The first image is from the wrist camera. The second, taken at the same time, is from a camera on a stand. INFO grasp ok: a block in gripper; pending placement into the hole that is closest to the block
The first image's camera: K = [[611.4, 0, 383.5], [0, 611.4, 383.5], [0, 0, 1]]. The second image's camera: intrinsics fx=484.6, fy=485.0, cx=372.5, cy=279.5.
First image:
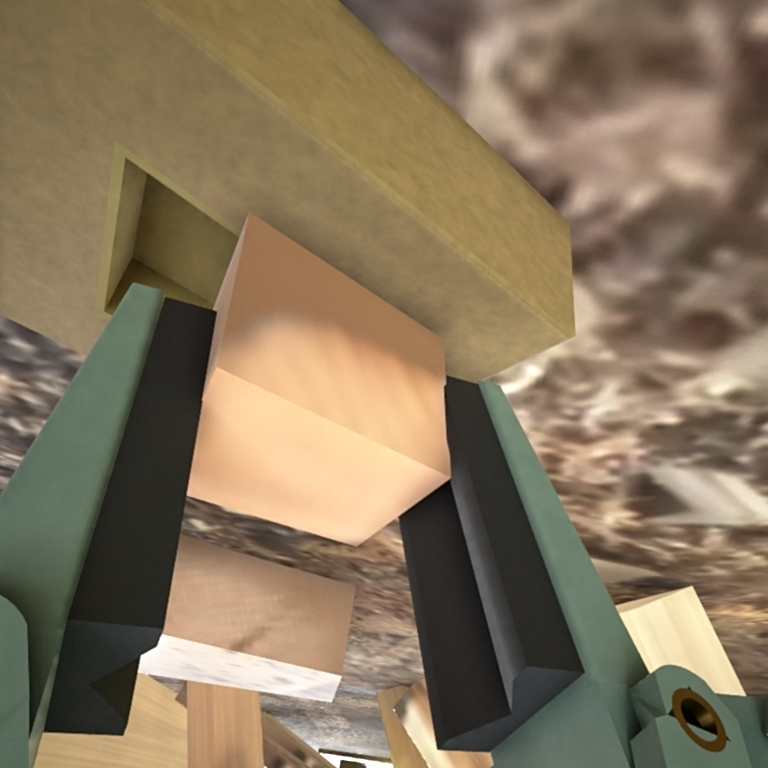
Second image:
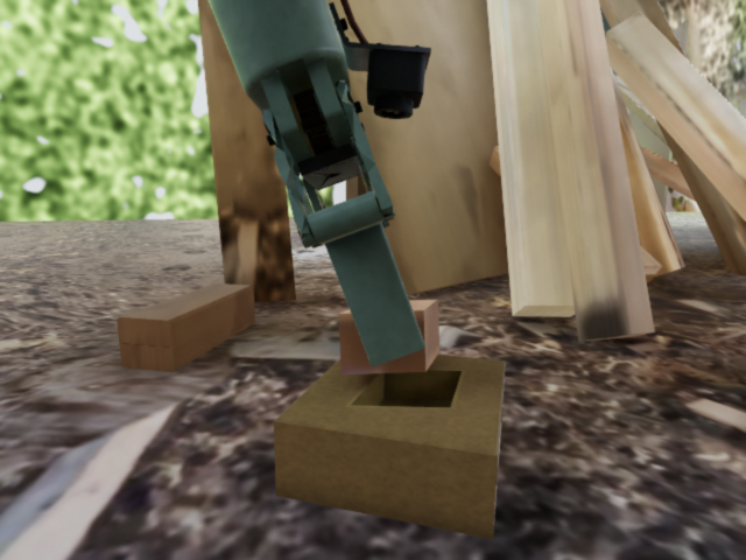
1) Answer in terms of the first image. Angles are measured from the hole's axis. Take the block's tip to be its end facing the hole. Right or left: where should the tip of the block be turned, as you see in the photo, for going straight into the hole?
right
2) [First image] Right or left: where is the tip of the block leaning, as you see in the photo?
left
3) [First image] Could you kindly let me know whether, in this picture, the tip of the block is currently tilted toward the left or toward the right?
The tip is tilted toward the left.
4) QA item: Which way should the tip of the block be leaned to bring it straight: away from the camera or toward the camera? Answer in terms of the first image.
The tip should be leaned 2° toward the camera.
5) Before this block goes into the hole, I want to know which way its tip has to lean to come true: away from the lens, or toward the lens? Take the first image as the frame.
Toward the lens
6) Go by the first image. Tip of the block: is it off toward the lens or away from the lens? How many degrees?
Away from the lens, 2°
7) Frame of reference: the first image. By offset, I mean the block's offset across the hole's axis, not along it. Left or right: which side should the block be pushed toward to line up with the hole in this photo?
left
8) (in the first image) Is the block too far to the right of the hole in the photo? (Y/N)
Y
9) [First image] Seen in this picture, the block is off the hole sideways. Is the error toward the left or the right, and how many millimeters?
Toward the right, 17.5 mm
